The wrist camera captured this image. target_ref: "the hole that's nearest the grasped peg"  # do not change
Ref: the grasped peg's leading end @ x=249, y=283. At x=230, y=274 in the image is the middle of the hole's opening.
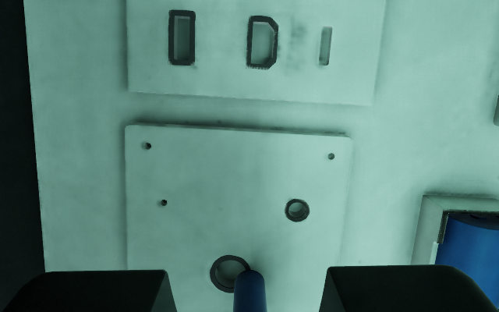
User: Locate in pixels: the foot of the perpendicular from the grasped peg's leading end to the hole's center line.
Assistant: x=230, y=276

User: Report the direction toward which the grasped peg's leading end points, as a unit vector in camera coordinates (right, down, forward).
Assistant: [-0.01, -0.20, 0.98]

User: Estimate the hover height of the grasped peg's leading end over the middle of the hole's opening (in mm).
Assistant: 1.7

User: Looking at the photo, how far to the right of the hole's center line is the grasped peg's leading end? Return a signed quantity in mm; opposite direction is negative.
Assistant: 10.2

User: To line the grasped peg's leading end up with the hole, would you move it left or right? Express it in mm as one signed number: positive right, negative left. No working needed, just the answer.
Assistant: -10.2

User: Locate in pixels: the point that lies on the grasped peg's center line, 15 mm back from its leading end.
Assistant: x=249, y=300

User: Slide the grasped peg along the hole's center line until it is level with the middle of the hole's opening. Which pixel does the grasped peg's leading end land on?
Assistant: x=249, y=281

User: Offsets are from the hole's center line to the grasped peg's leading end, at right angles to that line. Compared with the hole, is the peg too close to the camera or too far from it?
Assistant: Too far

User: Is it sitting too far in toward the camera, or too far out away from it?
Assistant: Too far out away from it

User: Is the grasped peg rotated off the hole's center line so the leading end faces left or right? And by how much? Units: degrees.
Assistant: 0.0°
